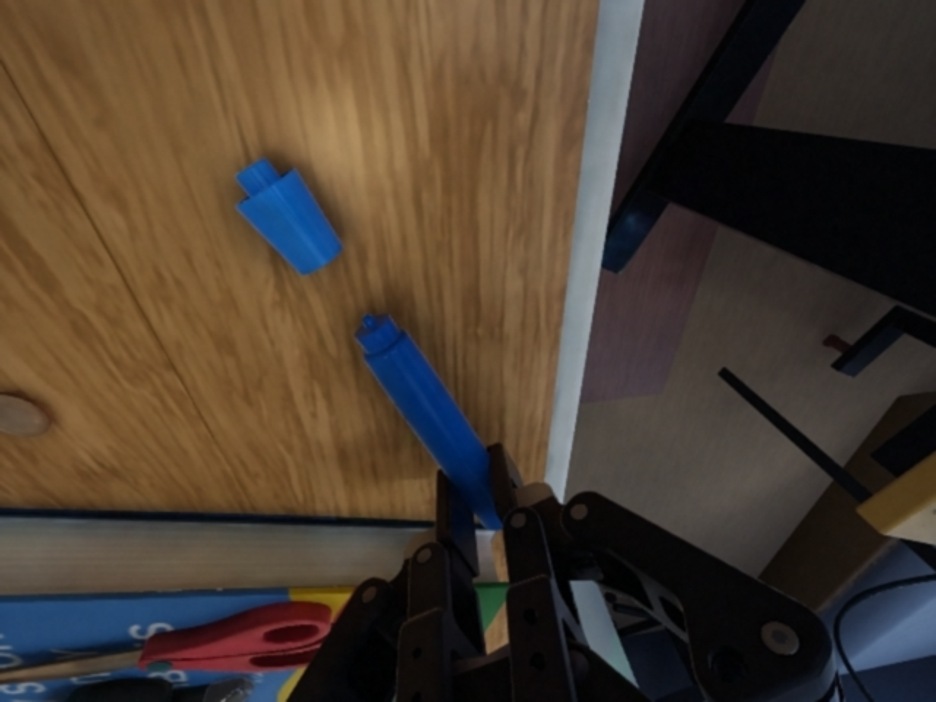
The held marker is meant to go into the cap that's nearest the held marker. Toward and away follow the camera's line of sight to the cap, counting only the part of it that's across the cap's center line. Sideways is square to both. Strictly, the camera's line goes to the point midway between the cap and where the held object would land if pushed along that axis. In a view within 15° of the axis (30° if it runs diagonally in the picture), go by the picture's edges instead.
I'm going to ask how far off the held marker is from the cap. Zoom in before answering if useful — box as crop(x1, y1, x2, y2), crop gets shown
crop(250, 190, 510, 450)
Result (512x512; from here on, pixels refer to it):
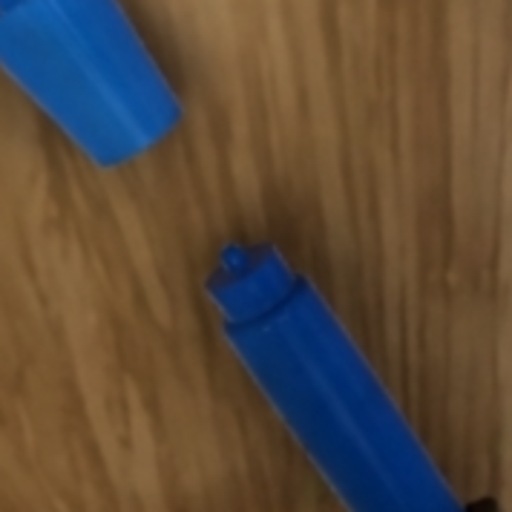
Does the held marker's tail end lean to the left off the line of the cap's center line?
Yes
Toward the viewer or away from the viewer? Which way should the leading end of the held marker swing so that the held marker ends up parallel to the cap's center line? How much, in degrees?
Toward, 5.0°
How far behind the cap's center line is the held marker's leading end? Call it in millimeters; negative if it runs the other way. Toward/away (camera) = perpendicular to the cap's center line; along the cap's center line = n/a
-3.6
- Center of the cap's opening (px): (141, 137)
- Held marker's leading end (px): (225, 246)
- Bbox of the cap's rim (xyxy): [103, 110, 179, 164]
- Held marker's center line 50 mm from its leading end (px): (378, 466)
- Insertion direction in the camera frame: [-0.44, -0.70, -0.55]
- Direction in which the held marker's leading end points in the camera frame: [-0.44, -0.77, -0.47]
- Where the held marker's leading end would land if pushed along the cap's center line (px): (144, 142)
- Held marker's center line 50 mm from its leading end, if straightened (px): (381, 446)
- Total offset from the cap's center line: 3.6 mm
